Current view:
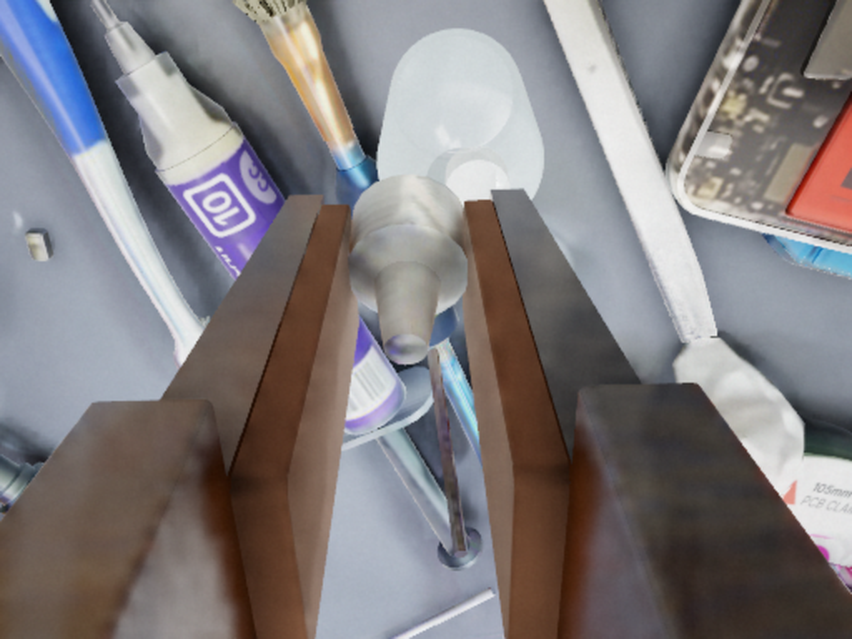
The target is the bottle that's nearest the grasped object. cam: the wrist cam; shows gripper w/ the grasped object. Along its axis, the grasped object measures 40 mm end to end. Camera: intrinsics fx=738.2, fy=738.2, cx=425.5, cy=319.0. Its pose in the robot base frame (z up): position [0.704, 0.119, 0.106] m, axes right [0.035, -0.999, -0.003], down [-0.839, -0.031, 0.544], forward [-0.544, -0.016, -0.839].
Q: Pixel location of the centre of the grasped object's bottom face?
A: [409, 223]
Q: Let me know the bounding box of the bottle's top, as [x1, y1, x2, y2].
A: [445, 160, 510, 220]
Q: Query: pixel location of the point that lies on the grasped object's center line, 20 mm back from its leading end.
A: [405, 351]
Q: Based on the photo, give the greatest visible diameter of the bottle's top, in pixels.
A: 65
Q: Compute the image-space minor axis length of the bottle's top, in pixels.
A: 60
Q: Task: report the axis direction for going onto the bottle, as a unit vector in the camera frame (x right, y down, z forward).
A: [0.00, -0.54, 0.84]
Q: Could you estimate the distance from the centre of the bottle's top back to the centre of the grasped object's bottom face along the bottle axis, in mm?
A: 26.9
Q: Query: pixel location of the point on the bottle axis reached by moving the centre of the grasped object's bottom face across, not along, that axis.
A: [490, 281]
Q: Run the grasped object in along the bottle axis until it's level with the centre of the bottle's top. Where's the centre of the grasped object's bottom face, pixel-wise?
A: [413, 141]
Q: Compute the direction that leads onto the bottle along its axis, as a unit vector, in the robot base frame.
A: [0.00, 0.00, -1.00]
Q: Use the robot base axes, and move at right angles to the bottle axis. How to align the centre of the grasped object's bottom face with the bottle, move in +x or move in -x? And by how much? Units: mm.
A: 7.2 mm -x
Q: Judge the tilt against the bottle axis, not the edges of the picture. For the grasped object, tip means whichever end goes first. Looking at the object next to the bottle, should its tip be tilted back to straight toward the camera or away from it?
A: Its tip should be tilted back away from the camera.
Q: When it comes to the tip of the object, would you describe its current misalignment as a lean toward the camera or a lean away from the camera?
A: Toward
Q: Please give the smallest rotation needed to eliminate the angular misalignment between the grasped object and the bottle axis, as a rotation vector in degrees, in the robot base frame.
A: [-1, 11, 0]
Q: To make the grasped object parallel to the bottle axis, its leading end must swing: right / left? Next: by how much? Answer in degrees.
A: 1° left
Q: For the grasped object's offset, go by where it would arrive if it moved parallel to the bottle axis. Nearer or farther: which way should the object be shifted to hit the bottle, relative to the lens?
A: Farther
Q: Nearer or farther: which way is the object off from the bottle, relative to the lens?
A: Nearer
